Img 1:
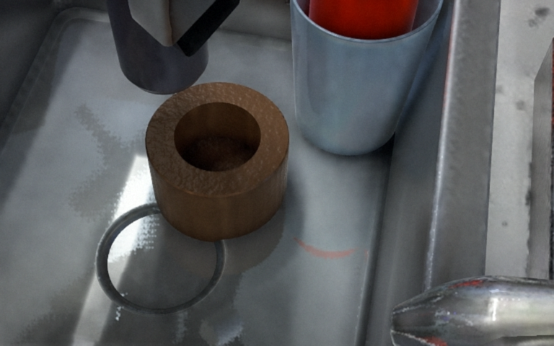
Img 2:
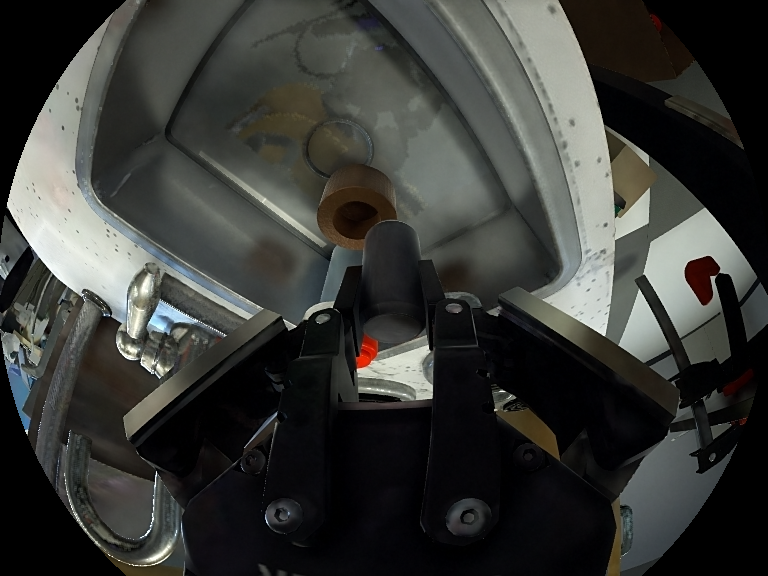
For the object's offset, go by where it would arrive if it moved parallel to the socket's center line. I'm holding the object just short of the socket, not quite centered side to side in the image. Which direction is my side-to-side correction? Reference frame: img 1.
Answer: Rightward.
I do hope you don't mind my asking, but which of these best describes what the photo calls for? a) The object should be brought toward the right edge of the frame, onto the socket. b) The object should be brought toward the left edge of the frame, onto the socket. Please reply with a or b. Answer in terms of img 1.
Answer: a
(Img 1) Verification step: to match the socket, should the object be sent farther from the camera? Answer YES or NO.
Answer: NO
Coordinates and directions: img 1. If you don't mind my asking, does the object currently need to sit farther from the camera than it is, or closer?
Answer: closer
